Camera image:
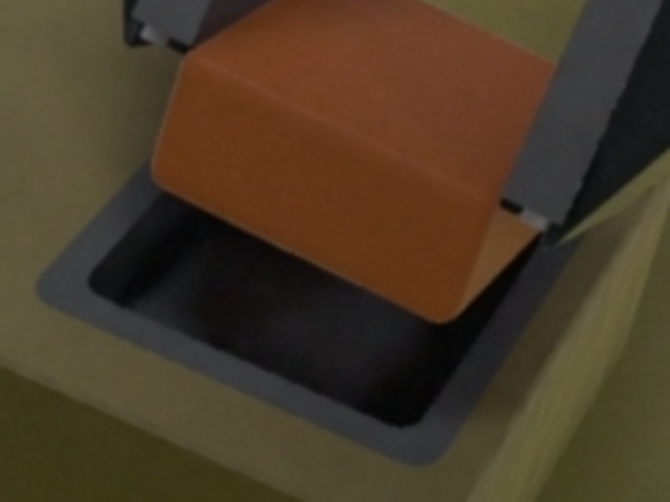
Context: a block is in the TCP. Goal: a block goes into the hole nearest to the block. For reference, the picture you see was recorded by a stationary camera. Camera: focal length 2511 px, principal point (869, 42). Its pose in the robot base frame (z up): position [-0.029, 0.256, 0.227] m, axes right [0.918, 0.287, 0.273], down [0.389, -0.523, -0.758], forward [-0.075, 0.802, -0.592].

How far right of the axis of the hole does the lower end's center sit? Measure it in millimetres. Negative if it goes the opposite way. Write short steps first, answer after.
Lower end at (364, 197), hole at (329, 251)
Gap along the axis ≈ 7.4 mm
Pushed straight in, it lands at (352, 253)
Its miss has a component of 23.9 px right
Scale that way ≈ 10.62 px/mm
Offset = 23.9 / 10.62 = 2.3 mm
Answer: 2.3
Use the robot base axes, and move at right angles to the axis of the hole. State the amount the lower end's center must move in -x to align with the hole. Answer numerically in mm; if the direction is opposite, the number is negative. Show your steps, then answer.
Move right ≈ -2.3 mm, along [0.95, 0.32, 0.00]
Move away from the camera ≈ -0.3 mm, along [-0.32, 0.95, 0.00]
x: -2.3 × 0.95 + -0.3 × -0.32 = -2.1 mm
Answer: 2.1
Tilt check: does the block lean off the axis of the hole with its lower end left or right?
Left
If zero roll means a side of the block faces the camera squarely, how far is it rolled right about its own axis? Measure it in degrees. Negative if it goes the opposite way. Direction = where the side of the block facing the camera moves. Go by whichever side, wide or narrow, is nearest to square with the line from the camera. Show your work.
Across its lower end, its midline runs from (222, 127) to (509, 268)
Square to the camera, that would run from (205, 146) to (521, 247)
So it's rolled about 17° left
Answer: -17
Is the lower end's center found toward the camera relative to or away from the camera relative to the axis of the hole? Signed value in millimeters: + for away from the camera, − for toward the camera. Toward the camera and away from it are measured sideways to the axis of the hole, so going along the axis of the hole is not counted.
0.3
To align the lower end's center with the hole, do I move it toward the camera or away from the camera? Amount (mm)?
Toward, 0.3 mm
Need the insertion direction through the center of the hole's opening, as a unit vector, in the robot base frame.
[0.00, 0.00, -1.00]
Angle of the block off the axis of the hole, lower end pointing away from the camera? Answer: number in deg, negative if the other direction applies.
-13
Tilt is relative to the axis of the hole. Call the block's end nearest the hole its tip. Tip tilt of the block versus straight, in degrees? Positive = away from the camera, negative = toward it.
-13°
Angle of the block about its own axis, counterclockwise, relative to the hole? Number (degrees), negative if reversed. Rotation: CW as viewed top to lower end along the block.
-2
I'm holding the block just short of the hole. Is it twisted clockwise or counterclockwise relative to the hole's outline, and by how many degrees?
Clockwise, 2 degrees.
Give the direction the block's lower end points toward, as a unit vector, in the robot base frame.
[-0.03, -0.24, -0.97]
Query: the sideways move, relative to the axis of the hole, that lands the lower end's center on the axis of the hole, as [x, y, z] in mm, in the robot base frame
[-2.0, -1.0, 0.0]
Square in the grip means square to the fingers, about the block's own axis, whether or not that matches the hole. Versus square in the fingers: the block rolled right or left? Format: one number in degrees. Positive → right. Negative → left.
0
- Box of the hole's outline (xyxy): [76, 87, 556, 435]
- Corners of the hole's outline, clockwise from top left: (255, 87), (556, 218), (411, 435), (76, 287)
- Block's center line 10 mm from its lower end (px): (395, 108)
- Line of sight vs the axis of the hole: 46°
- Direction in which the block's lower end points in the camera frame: [-0.36, 0.85, 0.38]
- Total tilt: 14°
